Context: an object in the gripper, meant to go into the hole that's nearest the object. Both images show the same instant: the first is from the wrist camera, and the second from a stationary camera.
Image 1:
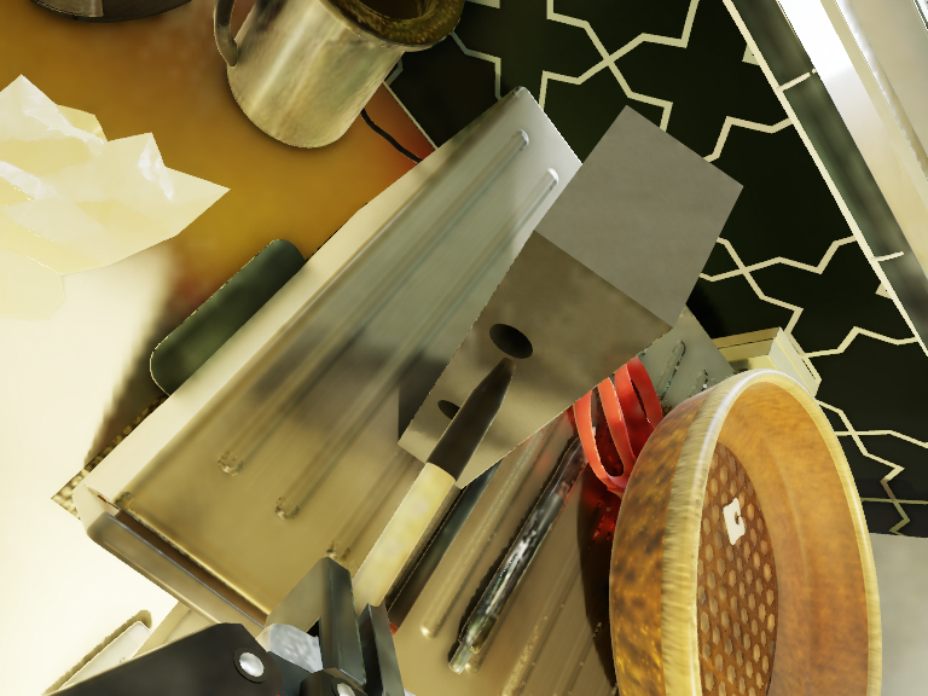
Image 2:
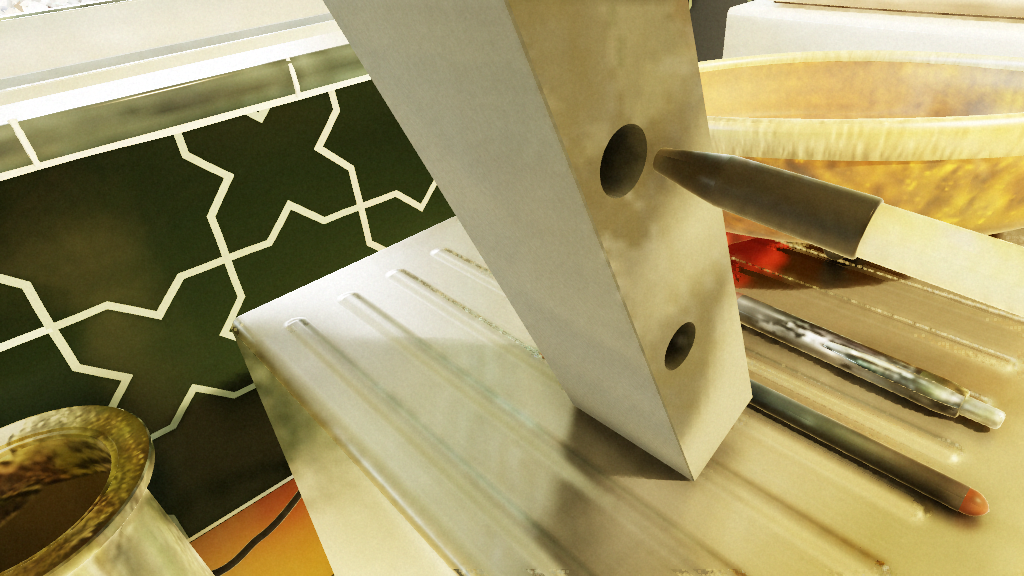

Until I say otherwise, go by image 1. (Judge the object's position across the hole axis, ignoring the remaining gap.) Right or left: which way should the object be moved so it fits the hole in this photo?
left

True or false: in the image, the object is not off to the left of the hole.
True

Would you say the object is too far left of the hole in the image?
No

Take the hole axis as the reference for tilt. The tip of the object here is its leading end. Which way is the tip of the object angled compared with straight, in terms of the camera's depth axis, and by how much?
Toward the camera, 8°

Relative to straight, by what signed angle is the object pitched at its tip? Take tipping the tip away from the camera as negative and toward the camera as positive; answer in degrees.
+8°
